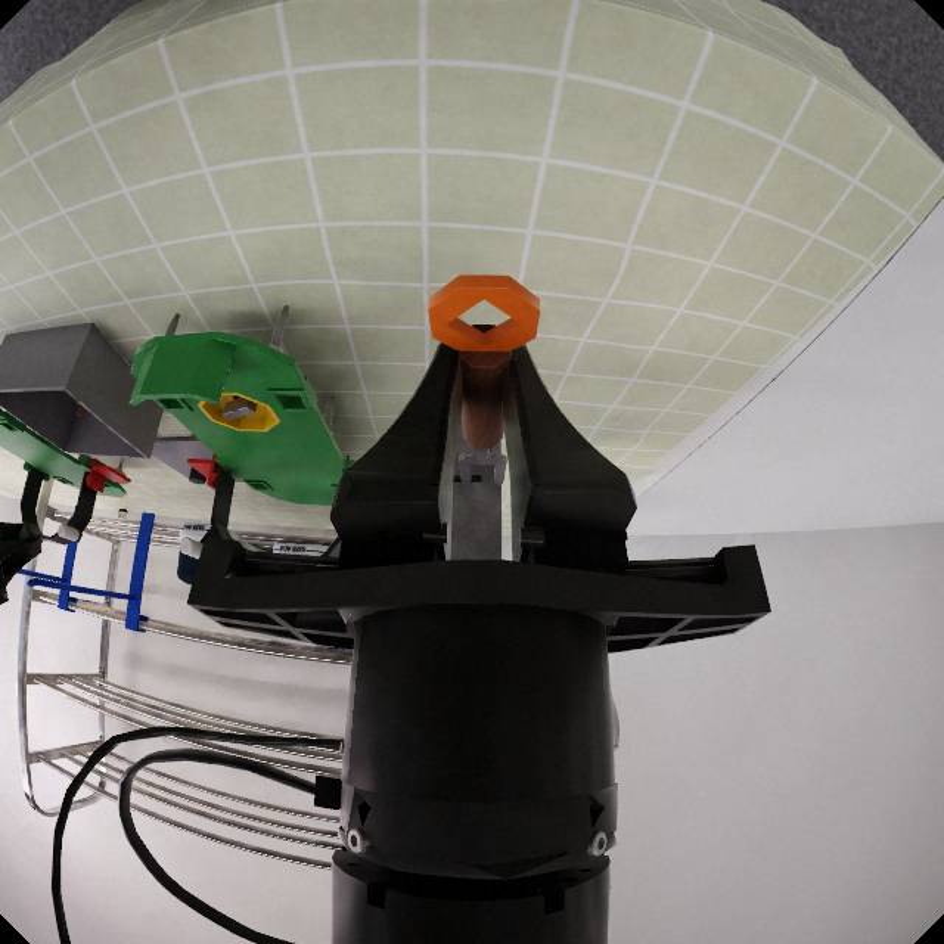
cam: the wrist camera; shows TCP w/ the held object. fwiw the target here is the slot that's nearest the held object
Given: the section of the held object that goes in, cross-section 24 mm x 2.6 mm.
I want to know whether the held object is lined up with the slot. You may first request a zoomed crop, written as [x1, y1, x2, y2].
[420, 400, 570, 550]
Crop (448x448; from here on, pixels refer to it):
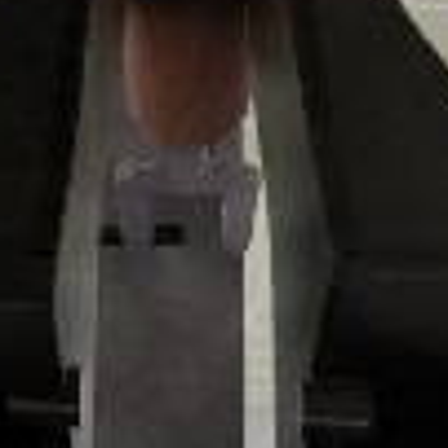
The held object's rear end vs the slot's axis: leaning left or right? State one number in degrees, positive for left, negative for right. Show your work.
Leading end at [187, 250]
50 mm back along its center line: [188, 153]
If it were straight, that would be at [181, 149]
The difference has a component of 6.2 px right
At about 6.3 px/mm, that's 6.2 / 6.3 = 1.0 mm
Its rear end leans asin(1.0 / 50) = 1° that way, so its leading end points left
Answer: -1
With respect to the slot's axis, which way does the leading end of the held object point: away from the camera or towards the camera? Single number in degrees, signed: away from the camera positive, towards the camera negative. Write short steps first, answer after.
If it were straight, the held object would be seen about 19° from end-on
It's seen about 18° from end-on
Its rear end leans 19 - 18 = 1° towards the camera, so its leading end points away from the camera
Answer: 1
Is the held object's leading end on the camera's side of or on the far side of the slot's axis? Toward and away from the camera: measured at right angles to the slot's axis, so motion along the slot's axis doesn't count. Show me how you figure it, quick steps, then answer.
Leading end at [187, 250], slot at [118, 234]
Gap along the axis ≈ 1.2 mm
Pushed straight in, it lands at [187, 252]
Its miss has a component of 26.2 px towards the camera
Scale that way ≈ 4.79 px/mm
Offset = 26.2 / 4.79 = 5.5 mm
Answer: Camera's side
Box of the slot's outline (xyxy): [53, 225, 183, 244]
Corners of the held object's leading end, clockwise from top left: [130, 243], [245, 244], [245, 257], [129, 256]
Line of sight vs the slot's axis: 20 degrees
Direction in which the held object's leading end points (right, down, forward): [0.02, 0.33, 0.94]
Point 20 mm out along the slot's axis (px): [110, 198]
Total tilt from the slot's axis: 1 degree
